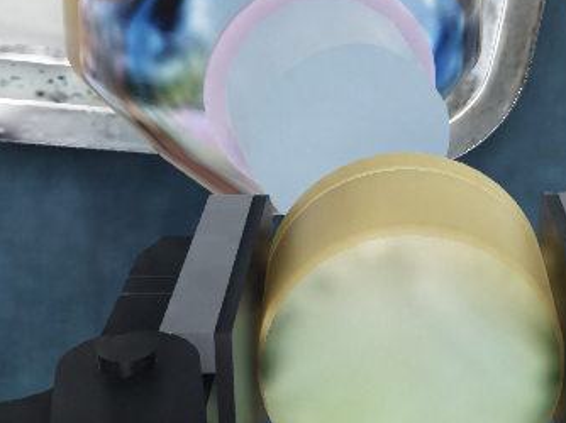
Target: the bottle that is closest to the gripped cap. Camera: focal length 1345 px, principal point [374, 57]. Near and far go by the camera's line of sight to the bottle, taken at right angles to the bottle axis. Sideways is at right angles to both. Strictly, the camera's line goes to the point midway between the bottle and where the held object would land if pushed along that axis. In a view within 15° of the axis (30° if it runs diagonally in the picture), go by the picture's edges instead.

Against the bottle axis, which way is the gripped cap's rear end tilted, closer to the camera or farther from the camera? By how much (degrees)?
7 deg closer
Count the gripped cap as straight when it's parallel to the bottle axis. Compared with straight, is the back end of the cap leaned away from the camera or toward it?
Toward the camera
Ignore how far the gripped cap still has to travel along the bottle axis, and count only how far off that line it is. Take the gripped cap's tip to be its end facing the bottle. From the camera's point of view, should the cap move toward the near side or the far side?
Toward the near side.
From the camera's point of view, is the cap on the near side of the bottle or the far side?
The far side.
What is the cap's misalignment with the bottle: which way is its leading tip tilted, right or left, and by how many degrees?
Right, 11 degrees
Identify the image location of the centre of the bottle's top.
[350, 141]
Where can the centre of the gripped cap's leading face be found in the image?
[404, 280]
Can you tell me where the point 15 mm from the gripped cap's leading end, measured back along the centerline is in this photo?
[407, 343]
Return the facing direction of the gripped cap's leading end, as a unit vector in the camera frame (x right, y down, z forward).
[0.00, -0.29, 0.96]
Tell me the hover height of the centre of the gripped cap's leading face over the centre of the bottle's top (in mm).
25.1
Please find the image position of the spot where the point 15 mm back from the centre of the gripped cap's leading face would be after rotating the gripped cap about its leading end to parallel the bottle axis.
[438, 346]
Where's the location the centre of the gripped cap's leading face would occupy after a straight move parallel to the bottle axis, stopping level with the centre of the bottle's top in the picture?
[360, 193]
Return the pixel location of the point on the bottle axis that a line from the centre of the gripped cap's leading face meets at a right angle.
[394, 222]
